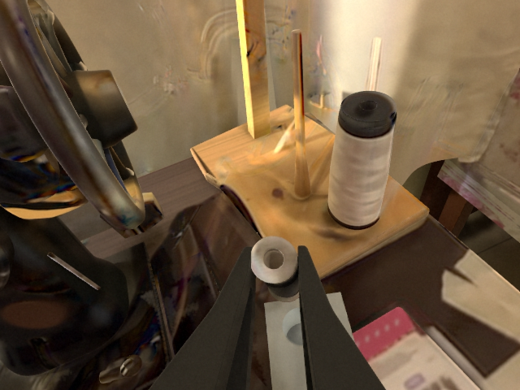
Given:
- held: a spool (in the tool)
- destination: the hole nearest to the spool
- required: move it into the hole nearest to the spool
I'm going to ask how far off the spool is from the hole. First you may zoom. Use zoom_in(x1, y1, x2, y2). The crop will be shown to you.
zoom_in(190, 100, 480, 390)
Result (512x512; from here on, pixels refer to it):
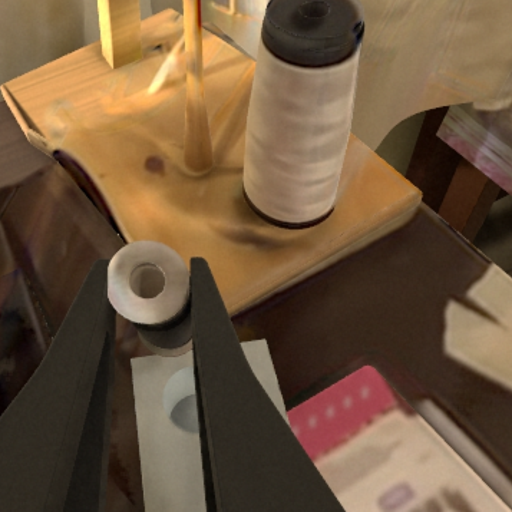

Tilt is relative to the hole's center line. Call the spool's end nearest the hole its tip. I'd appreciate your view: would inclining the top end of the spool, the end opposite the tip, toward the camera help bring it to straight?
No

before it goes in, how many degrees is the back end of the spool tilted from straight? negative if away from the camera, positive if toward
+19.5°

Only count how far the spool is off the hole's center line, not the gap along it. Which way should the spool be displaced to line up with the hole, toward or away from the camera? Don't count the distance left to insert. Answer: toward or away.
toward

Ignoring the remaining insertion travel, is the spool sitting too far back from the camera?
Yes.

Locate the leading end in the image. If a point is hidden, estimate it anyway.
(169, 324)

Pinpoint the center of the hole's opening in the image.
(197, 398)

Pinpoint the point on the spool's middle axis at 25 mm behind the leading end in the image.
(161, 311)

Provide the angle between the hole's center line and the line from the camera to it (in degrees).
20.7

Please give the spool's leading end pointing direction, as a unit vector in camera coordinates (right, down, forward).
[0.16, 0.40, 0.90]

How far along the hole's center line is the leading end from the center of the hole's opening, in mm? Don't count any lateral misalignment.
35.3 mm

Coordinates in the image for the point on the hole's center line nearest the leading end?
(191, 352)

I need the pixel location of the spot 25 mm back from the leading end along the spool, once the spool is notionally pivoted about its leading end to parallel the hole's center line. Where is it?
(161, 281)

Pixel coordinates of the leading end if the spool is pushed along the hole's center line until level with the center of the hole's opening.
(177, 371)

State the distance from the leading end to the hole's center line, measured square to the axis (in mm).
11.3
